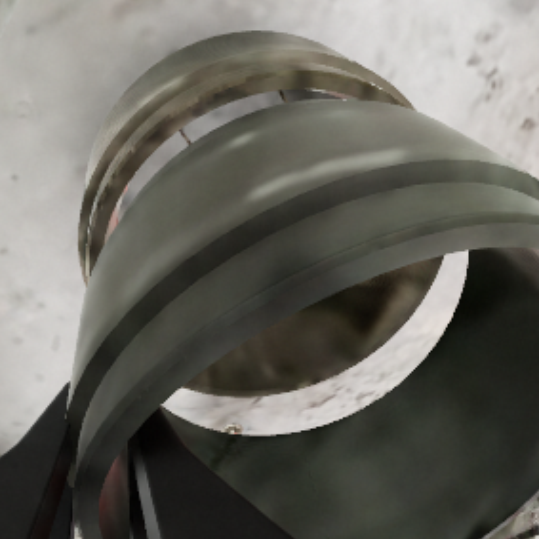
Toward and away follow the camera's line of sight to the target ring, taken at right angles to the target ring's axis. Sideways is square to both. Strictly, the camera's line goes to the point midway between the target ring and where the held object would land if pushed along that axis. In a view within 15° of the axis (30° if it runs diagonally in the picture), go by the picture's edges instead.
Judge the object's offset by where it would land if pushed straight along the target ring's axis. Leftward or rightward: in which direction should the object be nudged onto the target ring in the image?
Leftward
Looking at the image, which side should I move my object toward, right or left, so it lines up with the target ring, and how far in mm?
Left, 1 mm
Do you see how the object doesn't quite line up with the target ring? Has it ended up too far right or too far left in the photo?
It's ended up too far right.
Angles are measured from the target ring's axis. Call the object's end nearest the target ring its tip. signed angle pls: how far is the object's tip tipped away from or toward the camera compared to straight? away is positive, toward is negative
+3.7°
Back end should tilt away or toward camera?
away
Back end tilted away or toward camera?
toward
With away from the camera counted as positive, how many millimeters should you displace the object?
-8 mm
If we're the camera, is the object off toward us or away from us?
away from us
